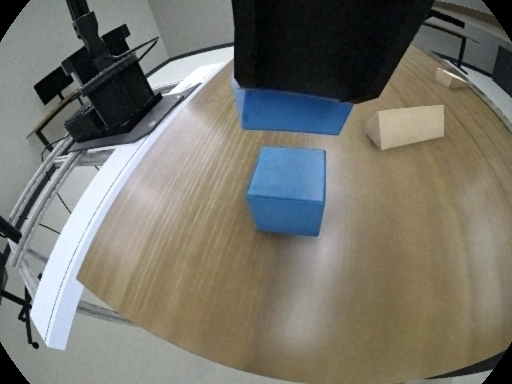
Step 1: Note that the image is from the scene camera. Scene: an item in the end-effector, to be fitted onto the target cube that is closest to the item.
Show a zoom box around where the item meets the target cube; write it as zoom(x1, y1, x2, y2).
zoom(170, 20, 380, 230)
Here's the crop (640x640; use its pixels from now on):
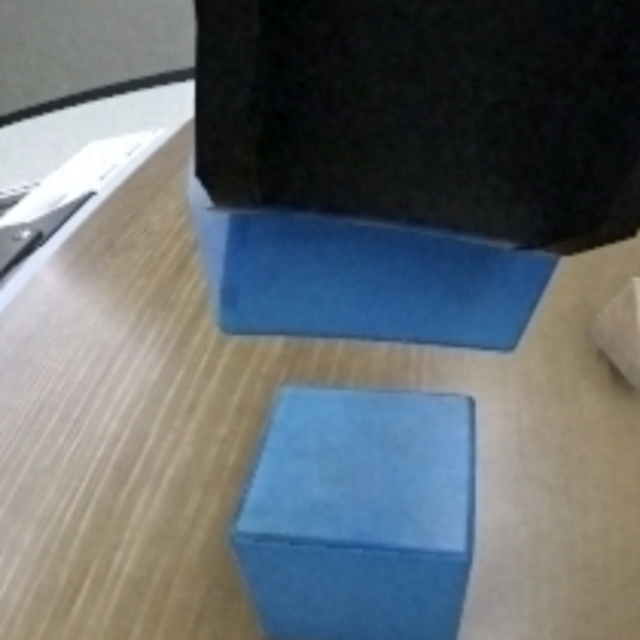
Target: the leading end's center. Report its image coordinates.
(336, 258)
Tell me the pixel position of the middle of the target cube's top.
(362, 457)
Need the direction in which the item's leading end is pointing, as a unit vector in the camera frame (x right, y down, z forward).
[-0.15, 0.59, 0.79]
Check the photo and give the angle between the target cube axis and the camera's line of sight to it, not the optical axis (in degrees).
43.5°
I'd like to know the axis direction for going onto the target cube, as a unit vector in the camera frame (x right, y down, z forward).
[0.18, 0.60, 0.78]
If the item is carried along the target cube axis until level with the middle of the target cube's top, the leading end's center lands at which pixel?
(360, 465)
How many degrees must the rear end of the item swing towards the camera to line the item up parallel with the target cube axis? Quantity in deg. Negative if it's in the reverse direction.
-0.5
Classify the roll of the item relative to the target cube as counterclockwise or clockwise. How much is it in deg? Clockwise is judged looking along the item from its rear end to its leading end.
Counterclockwise, 23.0°
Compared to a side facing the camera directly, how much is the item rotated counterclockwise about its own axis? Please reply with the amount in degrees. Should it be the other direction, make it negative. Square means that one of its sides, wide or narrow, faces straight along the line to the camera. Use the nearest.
+21.7
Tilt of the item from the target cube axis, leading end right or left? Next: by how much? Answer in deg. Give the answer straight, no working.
Left, 19.2°
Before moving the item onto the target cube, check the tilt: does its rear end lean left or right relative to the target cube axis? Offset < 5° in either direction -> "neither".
Right
